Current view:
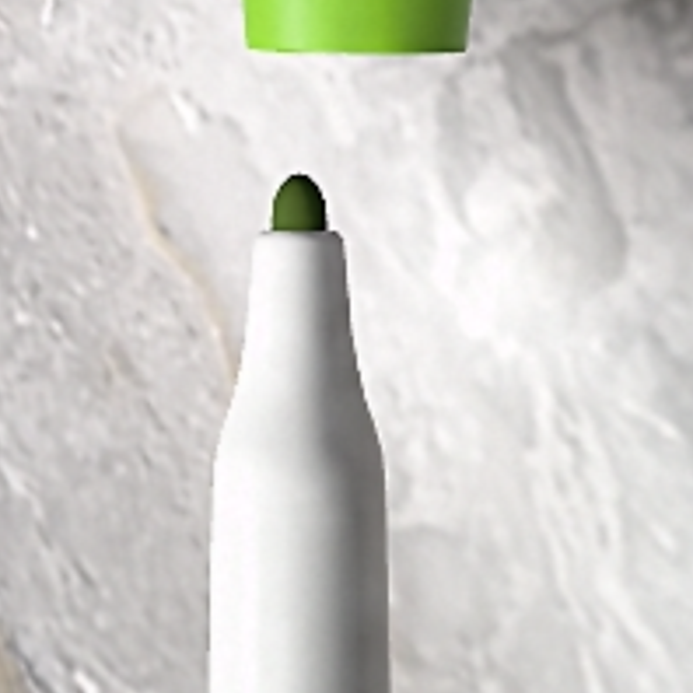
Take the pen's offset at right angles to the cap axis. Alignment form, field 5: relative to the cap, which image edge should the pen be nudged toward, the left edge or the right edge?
Right edge

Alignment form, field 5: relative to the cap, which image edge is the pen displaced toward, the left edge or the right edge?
Left edge

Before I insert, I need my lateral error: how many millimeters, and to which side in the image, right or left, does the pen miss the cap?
2.6 mm, left

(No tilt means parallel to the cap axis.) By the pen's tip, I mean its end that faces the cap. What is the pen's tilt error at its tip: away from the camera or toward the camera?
The tip is off by 5° away from the camera.
